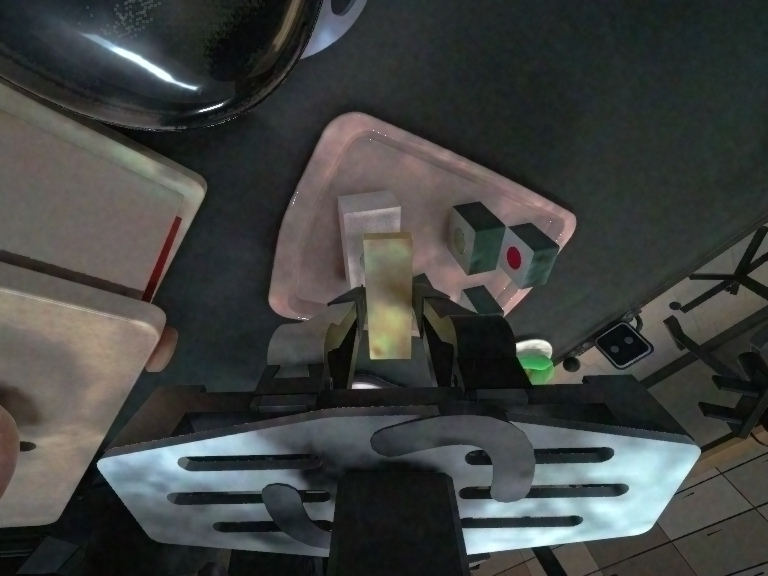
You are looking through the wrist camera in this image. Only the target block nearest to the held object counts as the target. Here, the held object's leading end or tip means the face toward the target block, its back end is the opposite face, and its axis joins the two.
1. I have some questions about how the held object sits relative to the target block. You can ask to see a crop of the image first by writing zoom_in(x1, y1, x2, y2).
zoom_in(330, 210, 490, 370)
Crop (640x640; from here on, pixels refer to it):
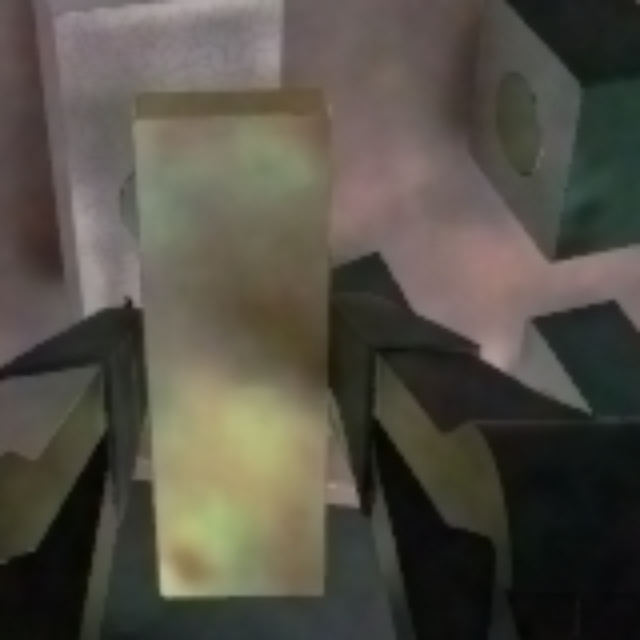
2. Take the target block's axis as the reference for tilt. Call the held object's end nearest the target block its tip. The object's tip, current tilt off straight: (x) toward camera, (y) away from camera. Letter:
y
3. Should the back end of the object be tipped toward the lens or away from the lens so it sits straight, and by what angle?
Away from the lens, 17°
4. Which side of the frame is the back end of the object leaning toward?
Left
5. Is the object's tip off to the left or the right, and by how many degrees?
The right, 10°
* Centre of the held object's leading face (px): [236, 345]
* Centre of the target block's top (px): [177, 200]
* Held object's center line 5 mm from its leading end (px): [237, 363]
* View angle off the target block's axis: 38°
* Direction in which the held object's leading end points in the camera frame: [0.01, -0.48, 0.88]
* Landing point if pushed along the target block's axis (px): [176, 199]
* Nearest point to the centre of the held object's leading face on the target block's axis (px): [237, 346]
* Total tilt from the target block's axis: 20°
